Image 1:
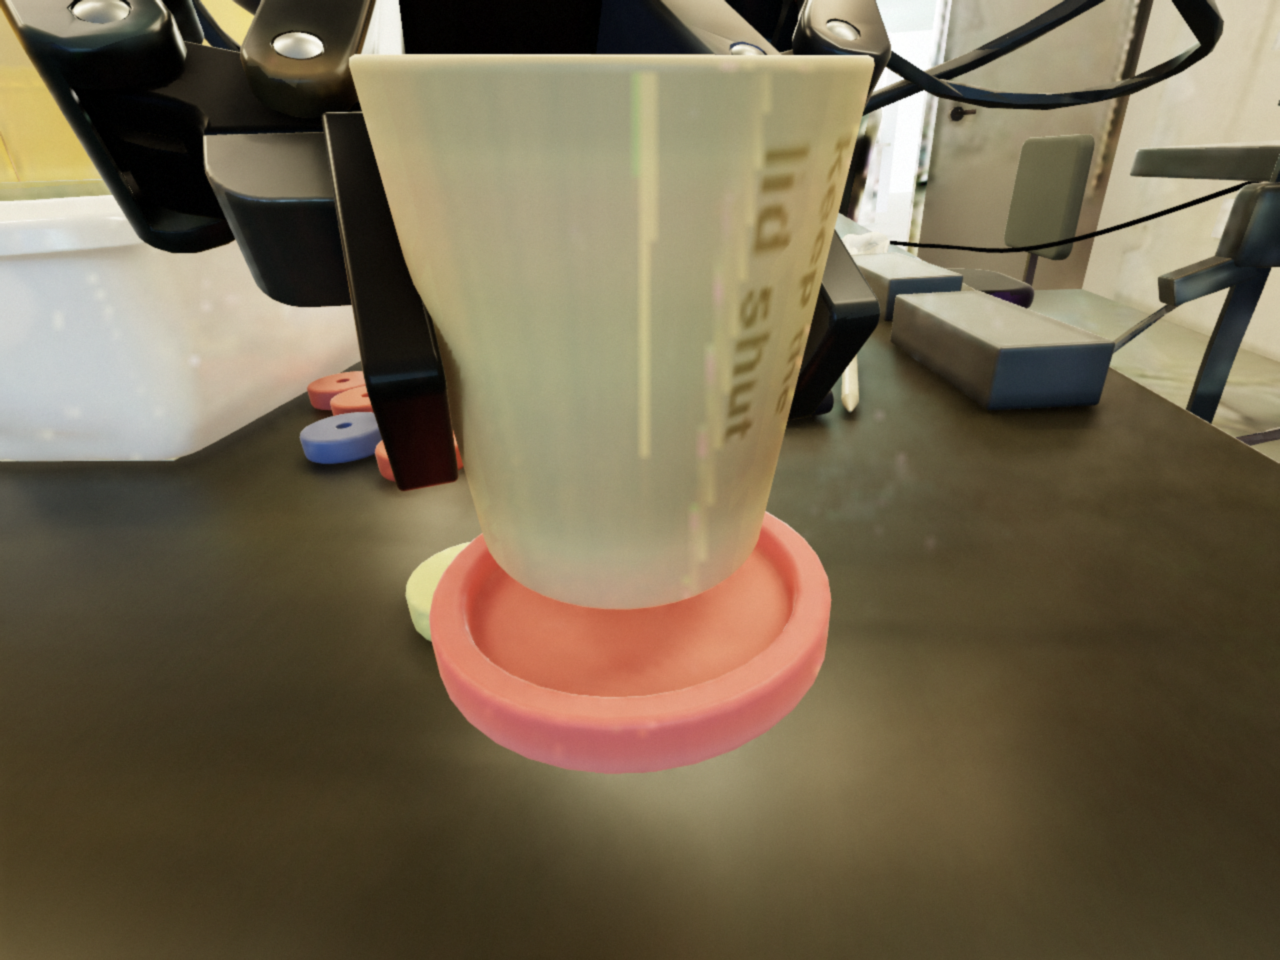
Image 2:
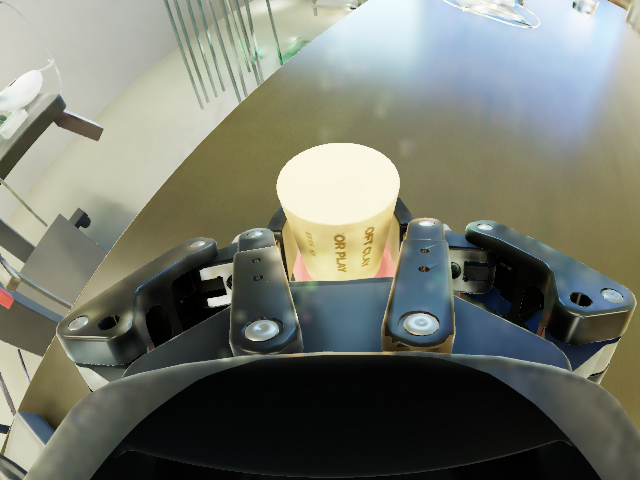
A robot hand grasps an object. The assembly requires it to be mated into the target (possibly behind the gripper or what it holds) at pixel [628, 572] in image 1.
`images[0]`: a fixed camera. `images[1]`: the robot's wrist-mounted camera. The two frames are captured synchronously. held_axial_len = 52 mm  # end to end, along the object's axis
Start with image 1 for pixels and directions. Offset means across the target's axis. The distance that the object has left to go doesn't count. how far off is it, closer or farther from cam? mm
farther, 2.5 mm
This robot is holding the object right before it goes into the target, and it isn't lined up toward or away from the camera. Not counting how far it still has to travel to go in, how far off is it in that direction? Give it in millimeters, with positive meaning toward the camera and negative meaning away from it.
-2.5 mm
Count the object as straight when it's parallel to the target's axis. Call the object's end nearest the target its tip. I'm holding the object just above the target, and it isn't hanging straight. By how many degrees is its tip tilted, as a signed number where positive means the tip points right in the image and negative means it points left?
-3°
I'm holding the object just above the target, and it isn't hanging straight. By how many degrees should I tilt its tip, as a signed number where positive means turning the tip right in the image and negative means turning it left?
3°
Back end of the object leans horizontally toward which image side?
Right
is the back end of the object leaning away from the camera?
no
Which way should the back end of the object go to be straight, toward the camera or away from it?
Away from the camera, by 7°.
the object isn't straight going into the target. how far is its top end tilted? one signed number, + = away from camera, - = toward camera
-7°
